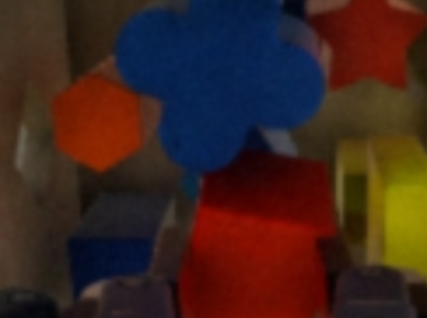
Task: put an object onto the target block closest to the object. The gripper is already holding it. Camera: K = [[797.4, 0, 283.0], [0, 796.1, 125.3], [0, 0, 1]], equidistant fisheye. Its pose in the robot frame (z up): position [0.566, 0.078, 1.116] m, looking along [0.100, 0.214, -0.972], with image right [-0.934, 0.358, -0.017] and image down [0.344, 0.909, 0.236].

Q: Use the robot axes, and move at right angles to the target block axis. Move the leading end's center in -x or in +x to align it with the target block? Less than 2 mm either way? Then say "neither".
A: +x
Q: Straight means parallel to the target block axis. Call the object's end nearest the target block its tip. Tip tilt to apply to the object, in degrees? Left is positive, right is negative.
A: -4.6°
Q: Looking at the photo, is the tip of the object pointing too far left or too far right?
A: It's pointing too far left.
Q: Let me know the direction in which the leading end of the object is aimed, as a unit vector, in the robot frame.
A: [0.01, -0.13, -0.99]
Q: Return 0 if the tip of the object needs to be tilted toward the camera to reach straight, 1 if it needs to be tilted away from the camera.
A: 1
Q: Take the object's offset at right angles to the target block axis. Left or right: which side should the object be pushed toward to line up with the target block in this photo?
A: left
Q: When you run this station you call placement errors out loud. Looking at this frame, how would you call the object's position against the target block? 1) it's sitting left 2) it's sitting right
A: 2
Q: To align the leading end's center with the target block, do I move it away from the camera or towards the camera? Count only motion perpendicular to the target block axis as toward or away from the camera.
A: Away
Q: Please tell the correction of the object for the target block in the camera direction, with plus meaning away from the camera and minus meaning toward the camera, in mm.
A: +6 mm
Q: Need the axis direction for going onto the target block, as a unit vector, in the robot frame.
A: [0.00, 0.00, -1.00]
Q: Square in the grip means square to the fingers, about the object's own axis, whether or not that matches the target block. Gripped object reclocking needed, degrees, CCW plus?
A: +12.6°
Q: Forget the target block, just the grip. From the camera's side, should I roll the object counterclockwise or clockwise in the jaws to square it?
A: counterclockwise
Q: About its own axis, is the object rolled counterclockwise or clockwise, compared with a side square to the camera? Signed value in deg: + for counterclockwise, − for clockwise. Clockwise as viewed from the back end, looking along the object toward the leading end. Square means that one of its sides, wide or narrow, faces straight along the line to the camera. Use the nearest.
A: -11.8
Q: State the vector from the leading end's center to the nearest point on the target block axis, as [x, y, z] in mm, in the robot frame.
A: [7.9, 2.1, 0.0]
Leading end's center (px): (256, 206)
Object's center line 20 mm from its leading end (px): (258, 245)
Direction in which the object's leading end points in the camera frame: [-0.04, -0.35, 0.94]
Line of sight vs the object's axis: 26.0 degrees
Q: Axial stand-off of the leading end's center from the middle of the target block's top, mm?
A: Can't tell exactly at this size: about 16 to 39 mm. A closer look would settle it.
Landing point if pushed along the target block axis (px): (262, 170)
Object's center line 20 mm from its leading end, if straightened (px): (252, 235)
